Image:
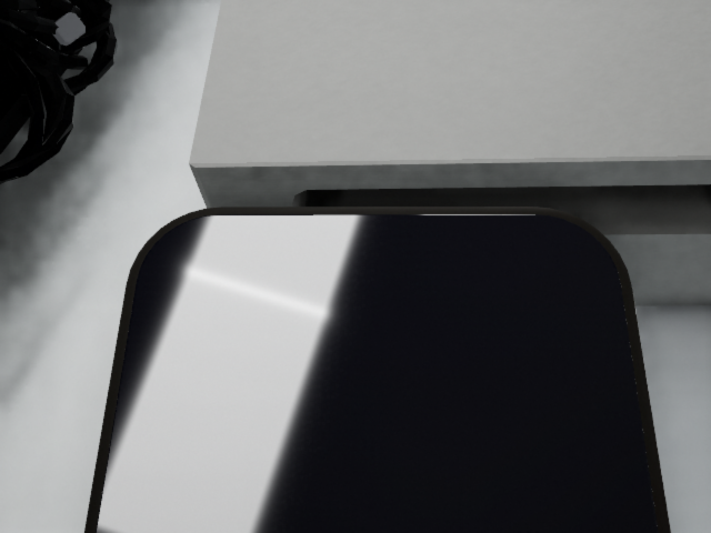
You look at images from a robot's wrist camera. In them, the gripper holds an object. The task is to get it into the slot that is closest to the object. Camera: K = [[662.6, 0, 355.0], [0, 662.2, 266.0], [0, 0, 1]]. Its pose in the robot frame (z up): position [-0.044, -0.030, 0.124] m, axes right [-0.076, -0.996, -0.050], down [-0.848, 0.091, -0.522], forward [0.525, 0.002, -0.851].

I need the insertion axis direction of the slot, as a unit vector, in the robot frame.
[1.00, -0.10, 0.00]

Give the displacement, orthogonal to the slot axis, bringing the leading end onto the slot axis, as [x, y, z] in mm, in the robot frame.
[-2.3, -23.4, -7.6]

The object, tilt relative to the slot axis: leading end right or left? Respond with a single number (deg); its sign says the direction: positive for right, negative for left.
1

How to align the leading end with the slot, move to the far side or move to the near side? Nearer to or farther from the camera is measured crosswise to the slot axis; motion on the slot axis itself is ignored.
far side

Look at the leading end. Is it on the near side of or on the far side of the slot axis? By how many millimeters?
10.1 mm to the near side

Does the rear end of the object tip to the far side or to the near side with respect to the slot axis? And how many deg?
8 deg to the far side

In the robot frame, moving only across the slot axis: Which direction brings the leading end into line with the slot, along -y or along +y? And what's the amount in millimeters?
23.4 mm -y
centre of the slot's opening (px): (519, 212)
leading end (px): (375, 216)
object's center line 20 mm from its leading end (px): (374, 341)
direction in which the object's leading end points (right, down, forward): [0.02, -0.92, 0.40]
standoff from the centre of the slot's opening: 5.9 mm
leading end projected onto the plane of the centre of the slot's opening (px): (376, 185)
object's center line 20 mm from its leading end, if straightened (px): (374, 334)
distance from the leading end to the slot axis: 24.8 mm
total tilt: 8 deg
